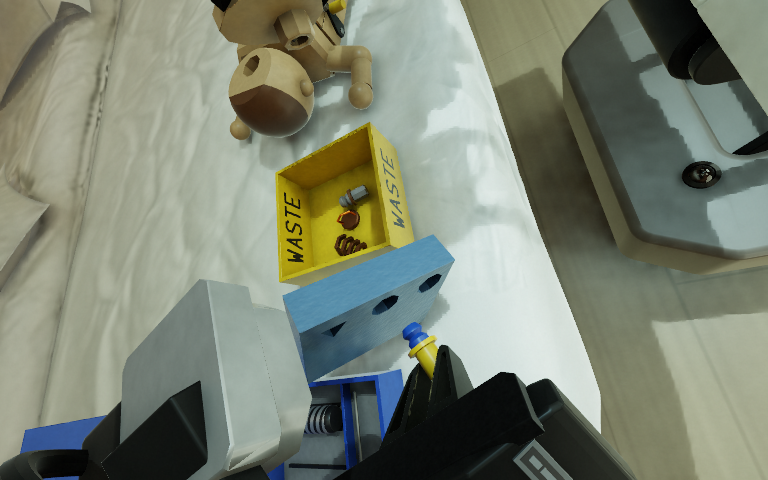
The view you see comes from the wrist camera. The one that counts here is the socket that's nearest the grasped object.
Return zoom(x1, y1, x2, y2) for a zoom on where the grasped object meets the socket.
zoom(360, 260, 480, 380)
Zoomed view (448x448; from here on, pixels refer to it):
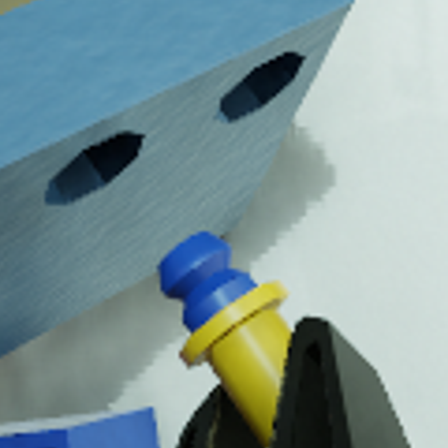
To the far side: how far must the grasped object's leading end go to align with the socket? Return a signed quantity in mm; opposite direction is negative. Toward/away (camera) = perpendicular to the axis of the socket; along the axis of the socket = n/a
1.0
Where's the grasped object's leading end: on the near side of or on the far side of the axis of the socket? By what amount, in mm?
1.0 mm to the near side
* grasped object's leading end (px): (182, 249)
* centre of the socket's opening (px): (94, 168)
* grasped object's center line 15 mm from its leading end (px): (236, 326)
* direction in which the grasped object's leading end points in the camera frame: [-0.54, -0.71, 0.45]
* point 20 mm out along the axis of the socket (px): (156, 263)
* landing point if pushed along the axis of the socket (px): (117, 151)
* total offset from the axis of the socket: 5.1 mm
